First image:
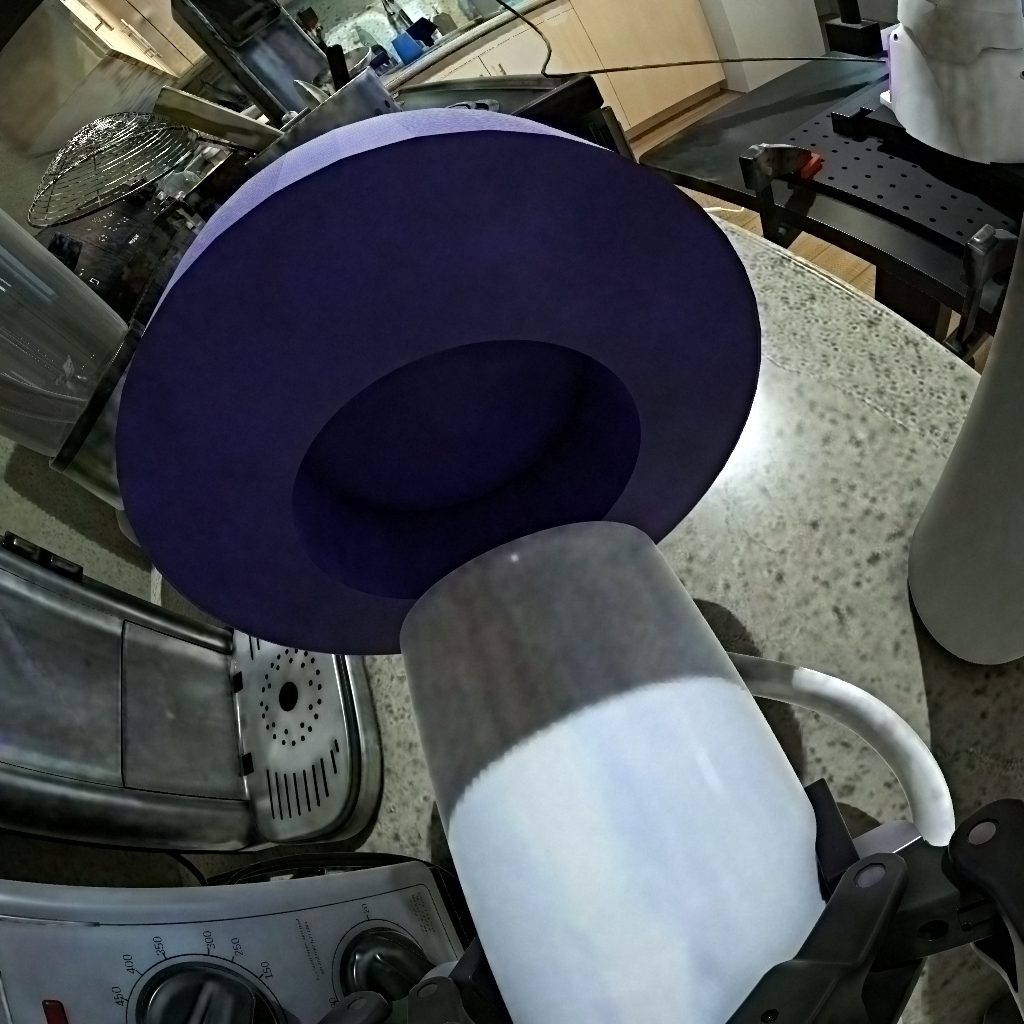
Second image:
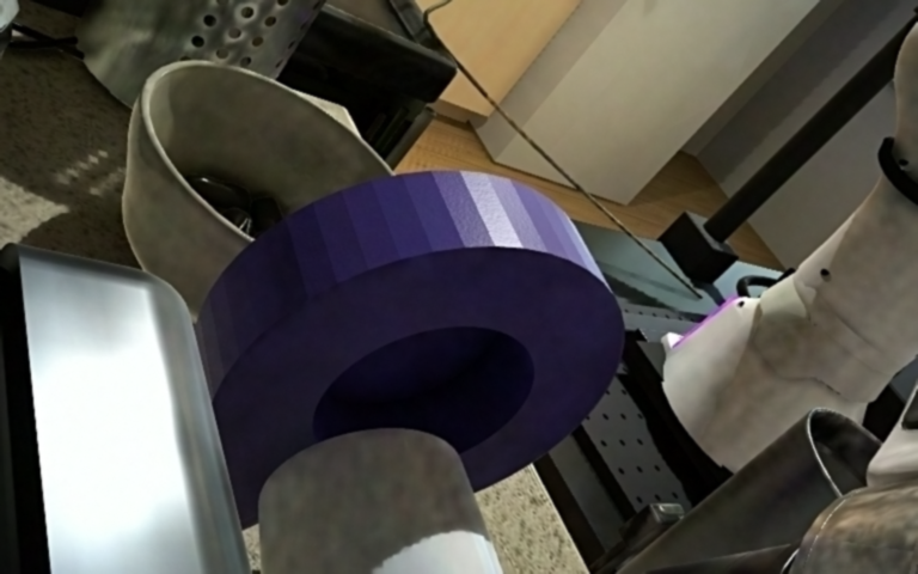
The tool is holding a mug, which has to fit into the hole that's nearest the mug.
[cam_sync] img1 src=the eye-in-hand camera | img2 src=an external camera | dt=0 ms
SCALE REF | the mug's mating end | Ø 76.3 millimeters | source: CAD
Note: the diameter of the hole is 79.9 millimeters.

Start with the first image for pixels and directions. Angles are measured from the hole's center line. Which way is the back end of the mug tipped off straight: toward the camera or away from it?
The back end is tipped away from the camera.
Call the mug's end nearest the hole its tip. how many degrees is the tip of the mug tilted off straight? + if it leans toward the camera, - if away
+5°
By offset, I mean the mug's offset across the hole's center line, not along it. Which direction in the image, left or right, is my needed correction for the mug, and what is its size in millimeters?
Left, 2.4 mm
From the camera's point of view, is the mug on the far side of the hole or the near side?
The far side
